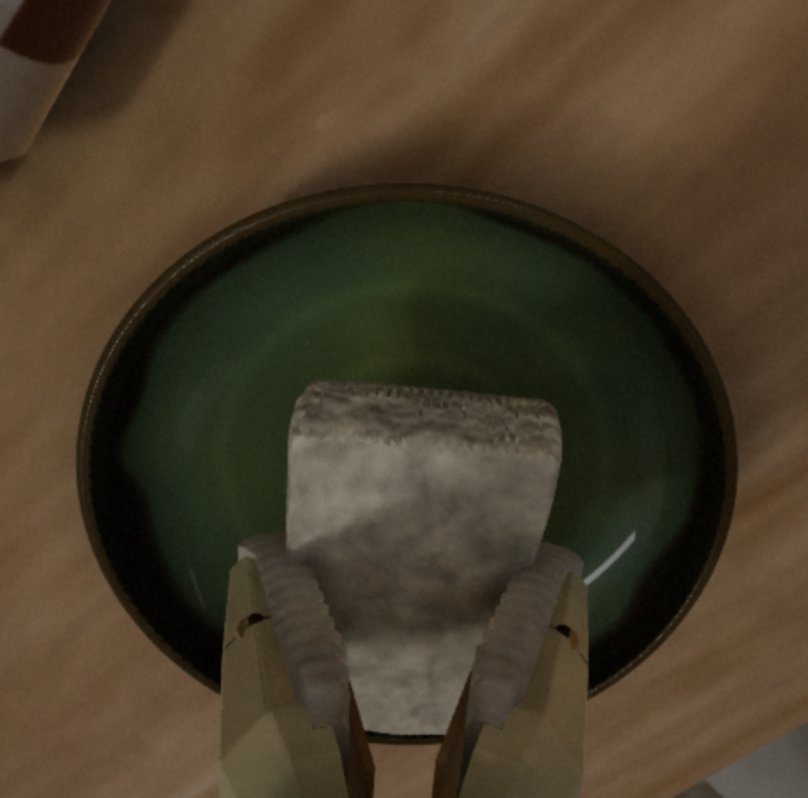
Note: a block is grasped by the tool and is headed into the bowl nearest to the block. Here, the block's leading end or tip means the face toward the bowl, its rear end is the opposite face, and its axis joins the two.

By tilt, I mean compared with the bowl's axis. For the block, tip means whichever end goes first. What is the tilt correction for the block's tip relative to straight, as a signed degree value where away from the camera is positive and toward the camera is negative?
+4°

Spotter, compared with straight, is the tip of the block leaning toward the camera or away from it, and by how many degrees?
Toward the camera, 4°

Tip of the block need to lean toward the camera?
No

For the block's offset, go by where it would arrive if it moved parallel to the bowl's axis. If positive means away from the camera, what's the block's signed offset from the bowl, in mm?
+3 mm
